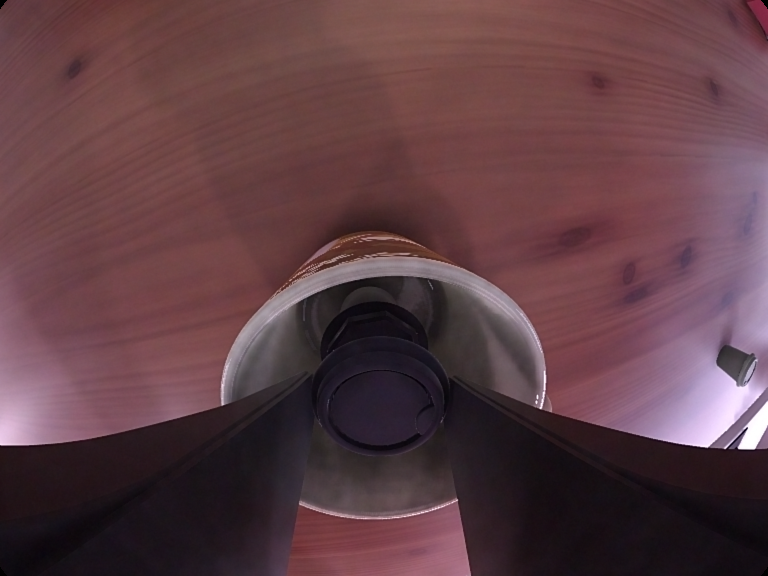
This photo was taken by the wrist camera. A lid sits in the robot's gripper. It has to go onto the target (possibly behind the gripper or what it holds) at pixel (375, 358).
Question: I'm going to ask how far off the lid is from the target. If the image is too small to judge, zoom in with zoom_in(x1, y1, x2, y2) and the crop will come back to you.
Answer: zoom_in(240, 270, 480, 510)
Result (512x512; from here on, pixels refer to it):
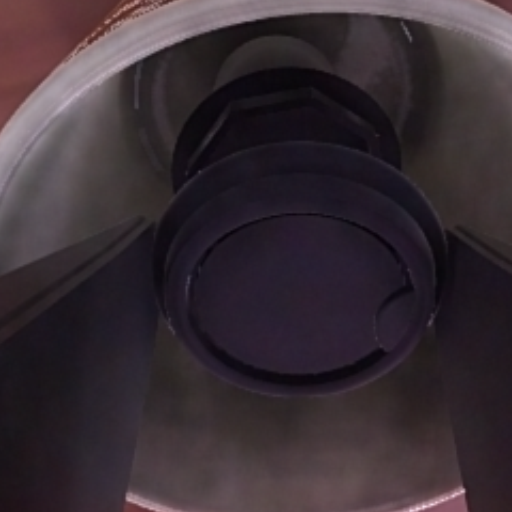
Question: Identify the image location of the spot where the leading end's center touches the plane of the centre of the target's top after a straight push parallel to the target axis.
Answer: [287, 187]
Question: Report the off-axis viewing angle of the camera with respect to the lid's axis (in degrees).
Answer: 37 degrees
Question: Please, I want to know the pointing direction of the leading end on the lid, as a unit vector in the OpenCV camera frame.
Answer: [-0.03, -0.31, 0.95]
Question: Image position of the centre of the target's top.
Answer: [288, 189]
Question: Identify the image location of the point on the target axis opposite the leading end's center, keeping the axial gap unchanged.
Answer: [301, 274]
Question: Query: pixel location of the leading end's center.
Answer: [299, 271]
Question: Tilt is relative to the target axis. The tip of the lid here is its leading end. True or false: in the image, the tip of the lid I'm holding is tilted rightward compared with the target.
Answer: True
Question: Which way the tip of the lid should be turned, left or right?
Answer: It should be turned to the left.
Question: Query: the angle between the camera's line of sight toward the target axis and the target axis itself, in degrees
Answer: 31 degrees
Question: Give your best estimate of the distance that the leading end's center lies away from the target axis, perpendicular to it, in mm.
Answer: 0 mm
